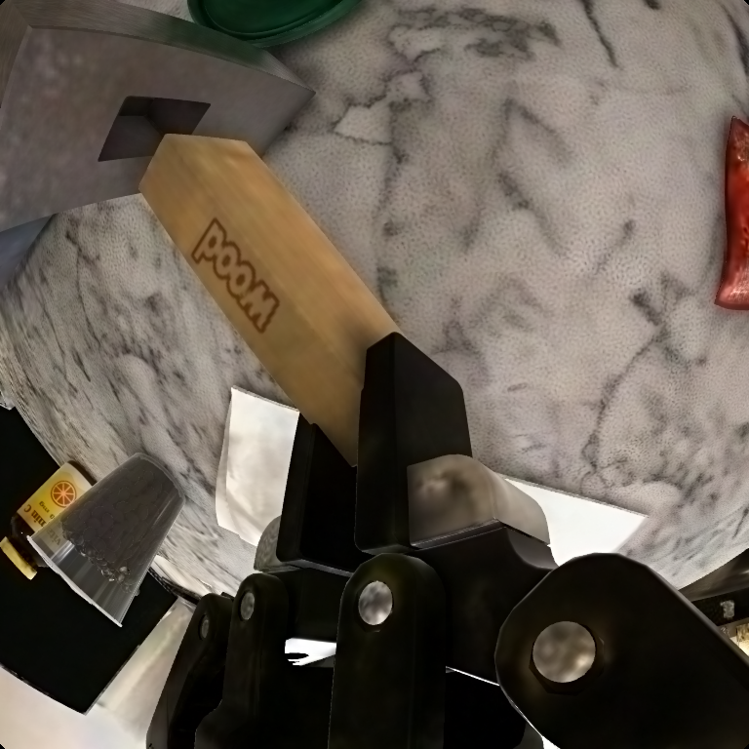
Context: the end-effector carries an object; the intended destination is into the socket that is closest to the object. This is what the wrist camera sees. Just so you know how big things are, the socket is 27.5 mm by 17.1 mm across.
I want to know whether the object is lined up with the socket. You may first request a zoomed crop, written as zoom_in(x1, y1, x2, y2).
zoom_in(80, 50, 480, 450)
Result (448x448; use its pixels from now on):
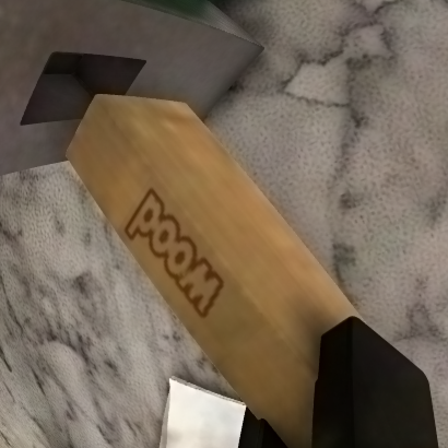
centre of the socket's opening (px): [85, 88]
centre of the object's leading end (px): [127, 124]
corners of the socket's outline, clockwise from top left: [52, 51], [147, 60], [111, 117], [18, 125]
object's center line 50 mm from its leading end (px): [271, 310]
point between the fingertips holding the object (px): [337, 380]
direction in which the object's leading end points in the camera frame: [-0.61, -0.78, -0.11]
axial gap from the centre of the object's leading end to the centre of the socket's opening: 13.8 mm
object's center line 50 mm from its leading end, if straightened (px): [285, 299]
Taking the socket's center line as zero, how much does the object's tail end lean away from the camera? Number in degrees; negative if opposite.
-5
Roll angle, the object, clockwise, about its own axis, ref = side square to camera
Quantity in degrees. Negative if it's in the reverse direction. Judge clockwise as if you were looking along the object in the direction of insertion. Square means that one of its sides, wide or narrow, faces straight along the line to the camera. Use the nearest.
-34
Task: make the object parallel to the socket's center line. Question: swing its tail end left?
no
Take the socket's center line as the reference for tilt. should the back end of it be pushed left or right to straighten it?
right
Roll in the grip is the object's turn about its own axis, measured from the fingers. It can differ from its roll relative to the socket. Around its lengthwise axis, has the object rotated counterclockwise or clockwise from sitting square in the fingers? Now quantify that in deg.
0°
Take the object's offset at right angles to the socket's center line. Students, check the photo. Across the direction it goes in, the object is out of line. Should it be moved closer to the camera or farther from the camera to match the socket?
Closer
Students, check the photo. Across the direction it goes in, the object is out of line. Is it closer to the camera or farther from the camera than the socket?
Farther
